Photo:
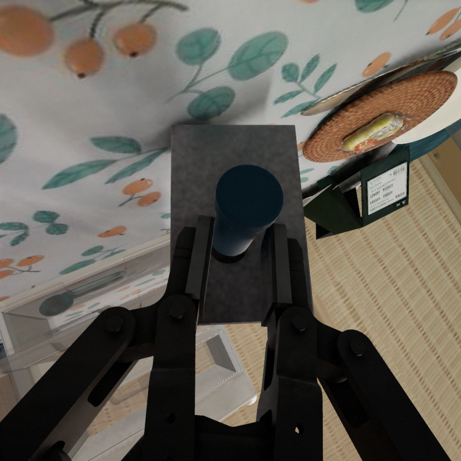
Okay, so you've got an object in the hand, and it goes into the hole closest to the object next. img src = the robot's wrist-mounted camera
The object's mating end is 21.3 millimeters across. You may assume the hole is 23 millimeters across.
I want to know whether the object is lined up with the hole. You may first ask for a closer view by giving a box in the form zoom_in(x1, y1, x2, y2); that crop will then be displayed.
zoom_in(190, 170, 290, 270)
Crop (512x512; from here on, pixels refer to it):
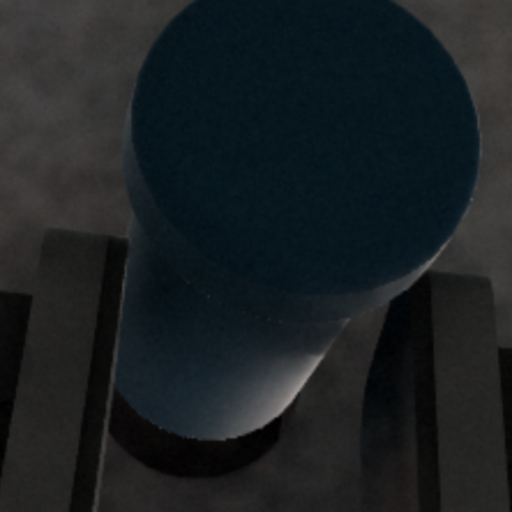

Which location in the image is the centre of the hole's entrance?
(196, 373)

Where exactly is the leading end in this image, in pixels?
(205, 338)

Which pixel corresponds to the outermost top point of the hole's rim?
(196, 272)

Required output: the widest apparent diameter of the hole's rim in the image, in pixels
211 px

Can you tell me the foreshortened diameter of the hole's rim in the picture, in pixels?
204 px

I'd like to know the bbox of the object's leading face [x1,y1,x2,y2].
[99, 240, 308, 440]

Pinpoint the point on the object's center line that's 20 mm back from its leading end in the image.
(242, 263)

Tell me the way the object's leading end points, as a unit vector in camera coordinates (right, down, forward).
[-0.17, 0.35, 0.92]

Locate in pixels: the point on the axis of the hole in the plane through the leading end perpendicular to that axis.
(204, 341)

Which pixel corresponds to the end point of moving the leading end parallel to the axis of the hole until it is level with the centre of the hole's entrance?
(196, 371)

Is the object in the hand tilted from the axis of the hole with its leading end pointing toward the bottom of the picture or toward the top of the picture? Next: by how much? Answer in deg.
down, 6 deg

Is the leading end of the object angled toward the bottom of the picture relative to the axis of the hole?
yes

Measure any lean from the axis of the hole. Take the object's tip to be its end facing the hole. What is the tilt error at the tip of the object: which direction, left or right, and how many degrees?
Left, 6°

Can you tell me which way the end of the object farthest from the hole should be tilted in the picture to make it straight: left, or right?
Left

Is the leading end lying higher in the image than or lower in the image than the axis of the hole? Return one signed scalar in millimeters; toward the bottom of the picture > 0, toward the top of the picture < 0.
-0.3
